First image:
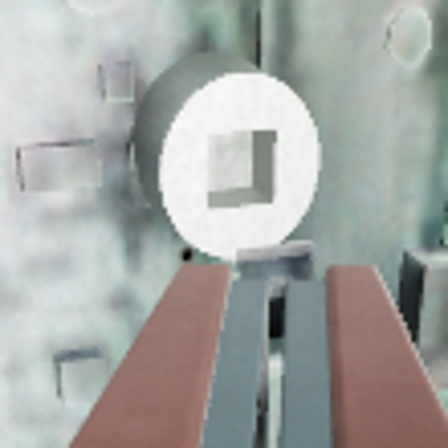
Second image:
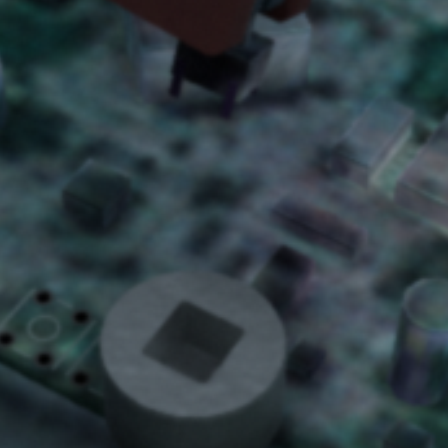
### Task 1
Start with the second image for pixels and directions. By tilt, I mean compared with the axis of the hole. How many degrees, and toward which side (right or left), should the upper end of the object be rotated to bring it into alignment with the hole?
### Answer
14° to the left

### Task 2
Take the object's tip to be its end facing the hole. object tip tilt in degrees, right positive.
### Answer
-14

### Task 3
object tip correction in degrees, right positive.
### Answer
14

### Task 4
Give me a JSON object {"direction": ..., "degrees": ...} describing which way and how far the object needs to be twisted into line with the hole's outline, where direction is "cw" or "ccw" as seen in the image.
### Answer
{"direction": "cw", "degrees": 8}

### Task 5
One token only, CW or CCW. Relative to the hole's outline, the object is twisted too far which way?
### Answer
CCW

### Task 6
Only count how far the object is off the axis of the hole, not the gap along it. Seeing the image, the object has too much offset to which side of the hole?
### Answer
The right

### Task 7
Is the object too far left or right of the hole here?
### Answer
right

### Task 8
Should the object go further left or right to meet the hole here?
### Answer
left

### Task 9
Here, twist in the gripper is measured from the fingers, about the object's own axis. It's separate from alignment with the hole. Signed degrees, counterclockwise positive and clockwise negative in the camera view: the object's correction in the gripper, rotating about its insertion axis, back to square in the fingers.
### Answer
-8°

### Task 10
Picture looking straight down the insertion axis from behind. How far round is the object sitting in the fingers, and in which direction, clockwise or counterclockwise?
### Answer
8° counterclockwise

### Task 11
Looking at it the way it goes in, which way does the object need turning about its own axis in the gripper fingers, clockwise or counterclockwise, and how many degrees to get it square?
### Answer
8° clockwise

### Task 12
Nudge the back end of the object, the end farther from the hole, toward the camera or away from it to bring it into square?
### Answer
Toward the camera

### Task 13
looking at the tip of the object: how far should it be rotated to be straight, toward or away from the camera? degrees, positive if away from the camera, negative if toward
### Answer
+19°

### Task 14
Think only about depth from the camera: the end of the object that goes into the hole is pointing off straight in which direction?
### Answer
Toward the camera

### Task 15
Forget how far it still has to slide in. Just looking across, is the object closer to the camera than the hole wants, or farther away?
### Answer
farther away

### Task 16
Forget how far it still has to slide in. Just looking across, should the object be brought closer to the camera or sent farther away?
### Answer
closer
